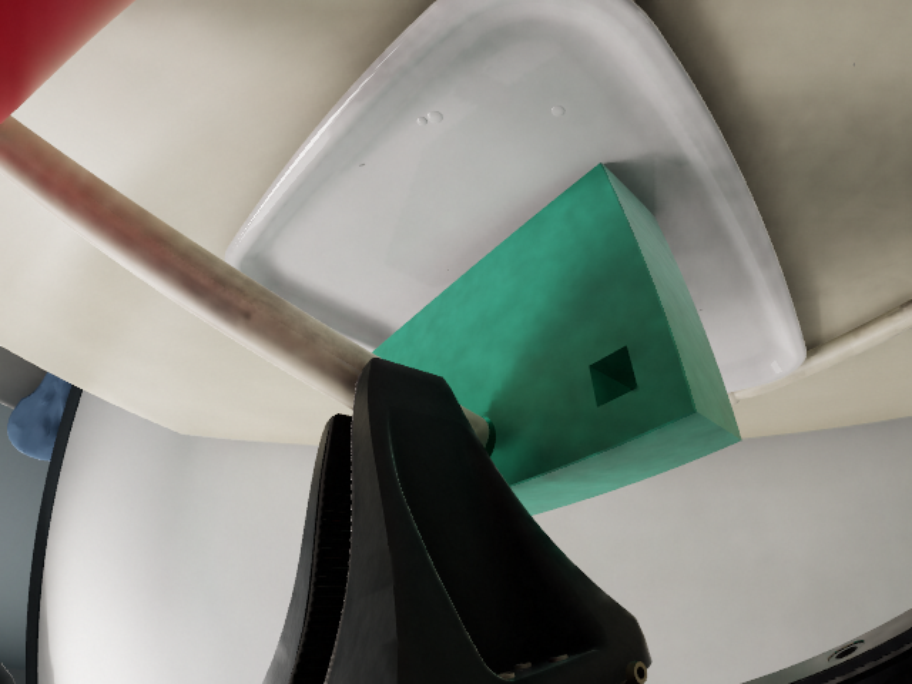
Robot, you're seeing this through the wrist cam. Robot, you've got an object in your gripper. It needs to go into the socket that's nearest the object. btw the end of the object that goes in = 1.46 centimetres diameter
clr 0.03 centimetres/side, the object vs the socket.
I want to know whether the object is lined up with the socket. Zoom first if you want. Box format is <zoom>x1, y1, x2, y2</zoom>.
<zoom>270, 290, 550, 570</zoom>
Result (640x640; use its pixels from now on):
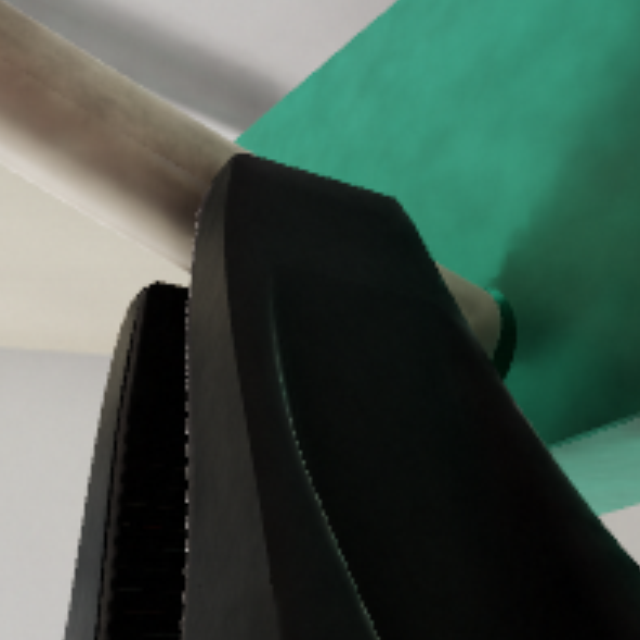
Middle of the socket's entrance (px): (473, 348)
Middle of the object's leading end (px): (472, 354)
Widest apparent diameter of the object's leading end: 117 px
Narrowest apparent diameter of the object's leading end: 52 px
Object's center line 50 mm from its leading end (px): (93, 137)
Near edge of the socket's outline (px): (512, 359)
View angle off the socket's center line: 51°
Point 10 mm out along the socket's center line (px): (408, 329)
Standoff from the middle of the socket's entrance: 2.5 mm
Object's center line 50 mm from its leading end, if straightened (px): (72, 230)
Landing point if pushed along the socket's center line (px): (487, 358)
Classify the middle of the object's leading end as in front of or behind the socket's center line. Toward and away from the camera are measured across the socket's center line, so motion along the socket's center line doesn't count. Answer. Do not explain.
In front
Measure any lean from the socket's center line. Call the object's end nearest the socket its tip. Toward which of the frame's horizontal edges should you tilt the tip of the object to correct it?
Toward the top edge
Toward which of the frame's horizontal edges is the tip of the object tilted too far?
Toward the bottom edge
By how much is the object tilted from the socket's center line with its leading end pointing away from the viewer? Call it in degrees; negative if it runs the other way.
-12
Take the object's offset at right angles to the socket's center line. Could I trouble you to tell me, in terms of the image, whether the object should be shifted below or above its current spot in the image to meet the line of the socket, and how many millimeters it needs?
Above, 0.7 mm
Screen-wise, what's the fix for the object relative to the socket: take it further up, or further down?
Take it further up on the screen.
